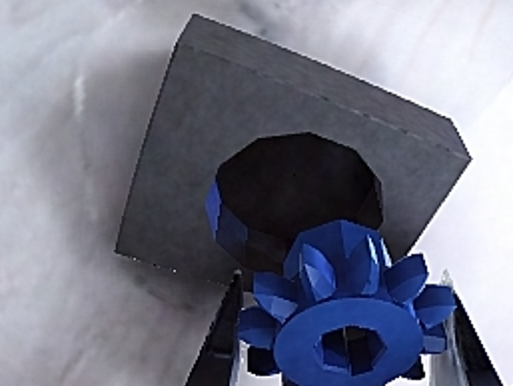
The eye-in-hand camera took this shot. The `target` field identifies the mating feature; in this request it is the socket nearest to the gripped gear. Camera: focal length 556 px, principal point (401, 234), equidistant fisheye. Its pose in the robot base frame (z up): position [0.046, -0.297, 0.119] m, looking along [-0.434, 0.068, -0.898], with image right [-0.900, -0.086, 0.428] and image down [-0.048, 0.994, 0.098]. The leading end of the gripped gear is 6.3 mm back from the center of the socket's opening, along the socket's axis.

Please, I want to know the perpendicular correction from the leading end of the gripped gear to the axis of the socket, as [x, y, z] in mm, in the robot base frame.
[12.7, -8.4, 3.2]
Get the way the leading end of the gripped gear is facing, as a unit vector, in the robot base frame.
[-0.15, -0.56, -0.82]
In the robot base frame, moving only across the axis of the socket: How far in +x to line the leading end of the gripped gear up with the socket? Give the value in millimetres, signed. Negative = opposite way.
12.7
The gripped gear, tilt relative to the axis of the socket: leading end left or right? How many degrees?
0 degrees
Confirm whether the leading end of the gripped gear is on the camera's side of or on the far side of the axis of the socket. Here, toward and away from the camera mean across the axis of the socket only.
Far side
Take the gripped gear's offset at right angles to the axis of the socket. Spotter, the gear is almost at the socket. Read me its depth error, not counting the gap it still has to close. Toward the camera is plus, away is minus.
-12.1 mm
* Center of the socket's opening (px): (295, 212)
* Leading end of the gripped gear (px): (337, 261)
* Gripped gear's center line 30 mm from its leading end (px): (349, 350)
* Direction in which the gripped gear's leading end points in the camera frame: [-0.17, -0.63, 0.76]
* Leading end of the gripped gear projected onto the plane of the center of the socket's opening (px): (335, 246)
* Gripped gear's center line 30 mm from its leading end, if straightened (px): (348, 350)
